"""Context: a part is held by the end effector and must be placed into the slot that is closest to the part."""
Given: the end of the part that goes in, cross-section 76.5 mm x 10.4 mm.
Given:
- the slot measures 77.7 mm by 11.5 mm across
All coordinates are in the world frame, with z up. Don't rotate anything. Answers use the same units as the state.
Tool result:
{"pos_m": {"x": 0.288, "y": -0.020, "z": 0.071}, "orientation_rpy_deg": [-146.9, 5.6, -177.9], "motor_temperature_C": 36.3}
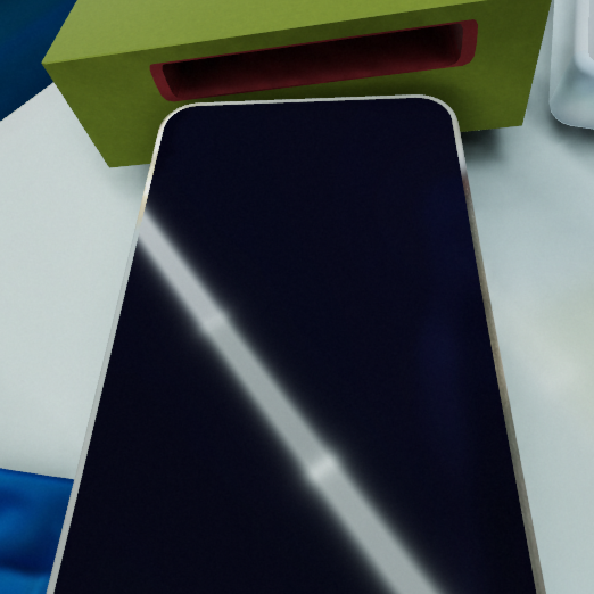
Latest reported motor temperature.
36.3 C
